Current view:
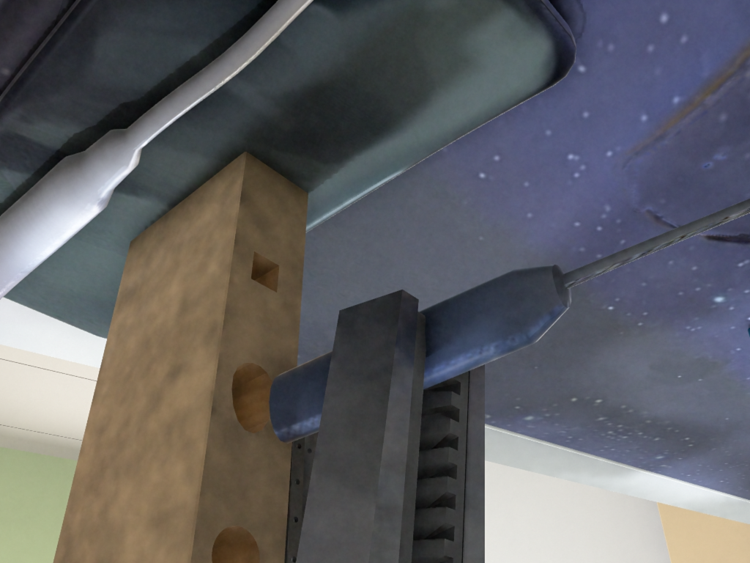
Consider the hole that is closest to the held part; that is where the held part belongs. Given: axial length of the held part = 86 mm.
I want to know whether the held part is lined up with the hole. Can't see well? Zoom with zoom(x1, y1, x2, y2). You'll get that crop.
zoom(100, 123, 540, 563)
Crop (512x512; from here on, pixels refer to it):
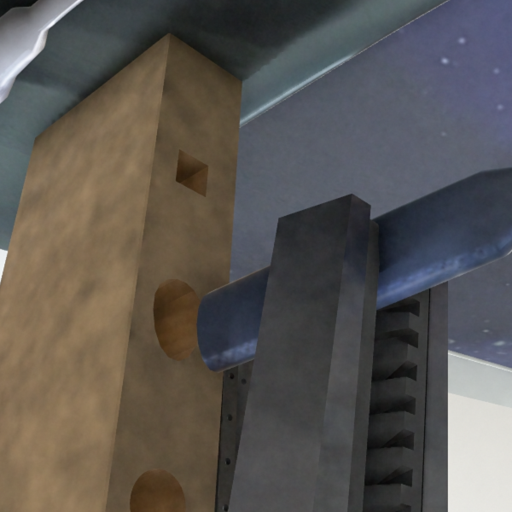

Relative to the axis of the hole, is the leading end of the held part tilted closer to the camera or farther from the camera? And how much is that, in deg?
Farther, 1°

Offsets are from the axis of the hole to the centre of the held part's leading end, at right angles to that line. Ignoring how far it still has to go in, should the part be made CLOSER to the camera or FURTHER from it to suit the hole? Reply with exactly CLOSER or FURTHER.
FURTHER

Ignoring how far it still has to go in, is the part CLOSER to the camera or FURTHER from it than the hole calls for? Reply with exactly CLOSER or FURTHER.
CLOSER

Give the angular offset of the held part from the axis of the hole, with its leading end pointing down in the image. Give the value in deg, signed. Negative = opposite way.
0

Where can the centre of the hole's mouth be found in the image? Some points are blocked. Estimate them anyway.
x=177, y=318

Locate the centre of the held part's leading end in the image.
x=214, y=332

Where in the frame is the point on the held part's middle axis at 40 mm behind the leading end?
x=435, y=240

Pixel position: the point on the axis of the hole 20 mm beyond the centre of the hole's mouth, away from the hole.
x=265, y=278

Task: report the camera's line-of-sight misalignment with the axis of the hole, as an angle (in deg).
44°

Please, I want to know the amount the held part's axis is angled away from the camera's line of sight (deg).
45°

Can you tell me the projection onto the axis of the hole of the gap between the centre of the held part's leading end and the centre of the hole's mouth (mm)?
10.8 mm

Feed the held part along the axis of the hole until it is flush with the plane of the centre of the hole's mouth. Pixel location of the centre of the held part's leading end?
x=167, y=353
